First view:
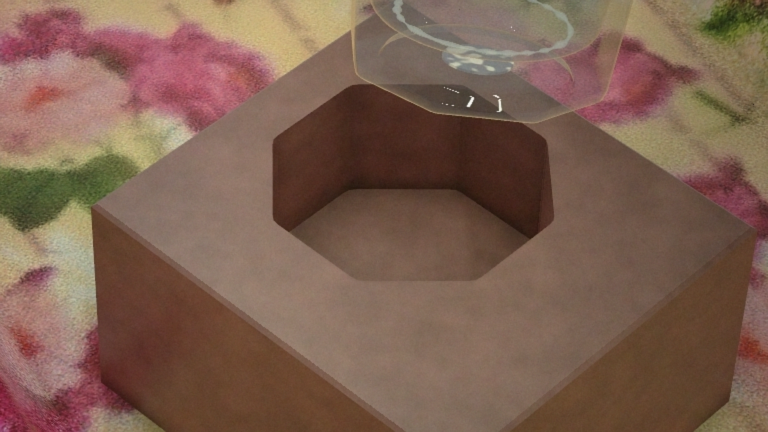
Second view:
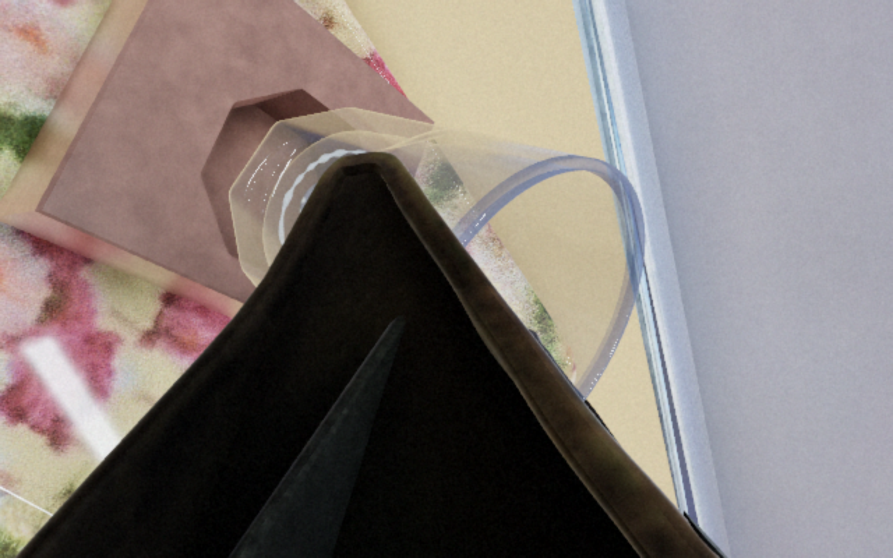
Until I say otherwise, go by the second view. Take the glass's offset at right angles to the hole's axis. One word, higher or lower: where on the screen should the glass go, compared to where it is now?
higher
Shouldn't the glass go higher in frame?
Yes
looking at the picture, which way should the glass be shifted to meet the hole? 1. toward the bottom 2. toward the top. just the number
2
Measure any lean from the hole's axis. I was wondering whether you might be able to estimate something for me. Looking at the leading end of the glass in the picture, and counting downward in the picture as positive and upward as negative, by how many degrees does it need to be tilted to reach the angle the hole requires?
+21°
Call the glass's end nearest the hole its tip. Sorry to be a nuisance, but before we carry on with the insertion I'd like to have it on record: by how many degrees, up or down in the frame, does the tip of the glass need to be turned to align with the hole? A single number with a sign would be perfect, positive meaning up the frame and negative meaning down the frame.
-21°
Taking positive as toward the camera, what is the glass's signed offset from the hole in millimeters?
+10.2 mm
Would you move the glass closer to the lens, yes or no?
No
